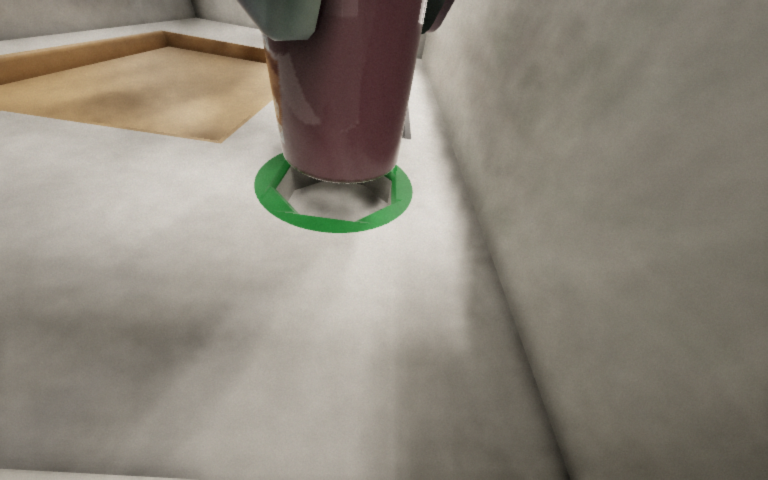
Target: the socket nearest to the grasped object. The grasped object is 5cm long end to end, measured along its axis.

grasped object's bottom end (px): (342, 155)
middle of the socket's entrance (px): (338, 179)
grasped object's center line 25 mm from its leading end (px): (343, 38)
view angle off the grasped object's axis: 63°
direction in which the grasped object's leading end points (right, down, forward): [-0.13, 0.69, 0.71]
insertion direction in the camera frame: [-0.14, 0.69, 0.71]
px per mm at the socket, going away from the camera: 1.9
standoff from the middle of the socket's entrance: 6.9 mm
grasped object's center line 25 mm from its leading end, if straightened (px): (344, 38)
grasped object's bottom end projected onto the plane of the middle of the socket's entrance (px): (342, 176)

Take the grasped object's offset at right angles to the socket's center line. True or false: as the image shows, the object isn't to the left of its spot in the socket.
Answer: True

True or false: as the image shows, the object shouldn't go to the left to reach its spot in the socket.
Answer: False

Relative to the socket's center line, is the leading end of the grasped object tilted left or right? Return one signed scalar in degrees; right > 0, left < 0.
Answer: 0

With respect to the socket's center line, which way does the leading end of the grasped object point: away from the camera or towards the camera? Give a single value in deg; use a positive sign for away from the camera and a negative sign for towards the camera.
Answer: 0

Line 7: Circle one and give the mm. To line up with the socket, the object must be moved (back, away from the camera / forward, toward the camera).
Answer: Forward, toward the camera, 1.5 mm

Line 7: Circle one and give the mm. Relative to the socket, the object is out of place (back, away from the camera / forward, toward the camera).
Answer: Back, away from the camera, 1.5 mm
